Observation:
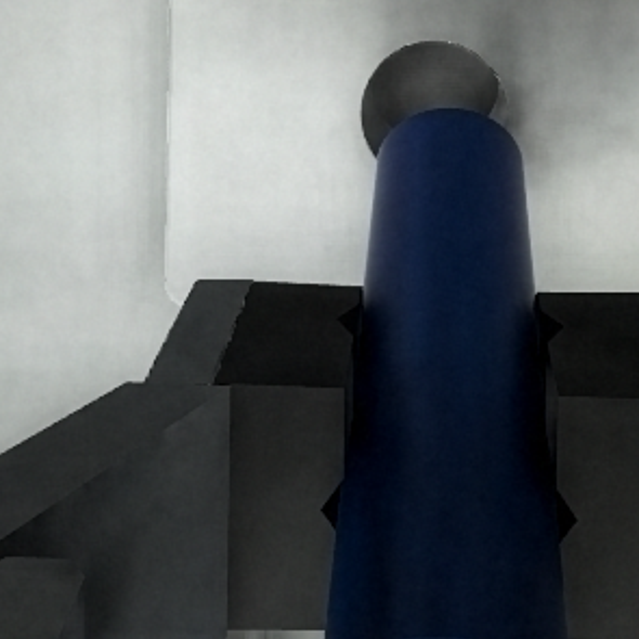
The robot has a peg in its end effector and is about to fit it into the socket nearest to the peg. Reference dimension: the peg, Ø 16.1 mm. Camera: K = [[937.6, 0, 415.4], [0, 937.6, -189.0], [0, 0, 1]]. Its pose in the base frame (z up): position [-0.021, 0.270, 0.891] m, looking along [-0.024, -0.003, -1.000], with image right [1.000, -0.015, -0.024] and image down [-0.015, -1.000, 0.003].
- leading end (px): x=449, y=164
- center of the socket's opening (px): x=434, y=114
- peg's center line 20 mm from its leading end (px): x=448, y=321
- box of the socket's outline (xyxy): [363, 42, 505, 187]
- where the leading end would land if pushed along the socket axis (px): x=449, y=149

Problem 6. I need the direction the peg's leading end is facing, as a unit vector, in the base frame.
[0.02, 0.35, -0.94]

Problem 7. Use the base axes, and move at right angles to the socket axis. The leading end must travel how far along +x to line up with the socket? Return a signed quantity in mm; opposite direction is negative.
-2

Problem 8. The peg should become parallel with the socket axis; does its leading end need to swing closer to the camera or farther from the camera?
farther

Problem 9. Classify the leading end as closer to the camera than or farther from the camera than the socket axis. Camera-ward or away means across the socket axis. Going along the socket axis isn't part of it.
farther

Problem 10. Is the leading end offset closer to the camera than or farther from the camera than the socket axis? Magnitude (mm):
4 mm farther

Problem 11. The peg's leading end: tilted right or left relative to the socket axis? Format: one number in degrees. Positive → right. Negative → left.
1.1

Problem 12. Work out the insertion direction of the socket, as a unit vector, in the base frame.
[0.00, 0.00, -1.00]
